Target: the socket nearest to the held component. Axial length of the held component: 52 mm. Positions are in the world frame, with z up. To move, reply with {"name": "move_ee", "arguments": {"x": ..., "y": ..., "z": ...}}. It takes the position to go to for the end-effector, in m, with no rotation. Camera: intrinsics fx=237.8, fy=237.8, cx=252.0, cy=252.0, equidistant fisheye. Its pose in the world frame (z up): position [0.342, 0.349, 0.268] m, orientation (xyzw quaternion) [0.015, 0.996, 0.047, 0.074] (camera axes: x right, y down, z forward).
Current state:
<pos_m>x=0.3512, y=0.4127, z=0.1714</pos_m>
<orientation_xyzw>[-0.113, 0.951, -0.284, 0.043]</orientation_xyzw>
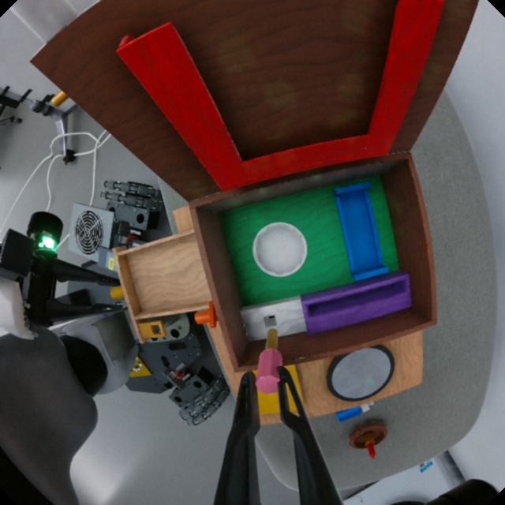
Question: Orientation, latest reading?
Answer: [-0.113, 0.951, -0.284, 0.043]
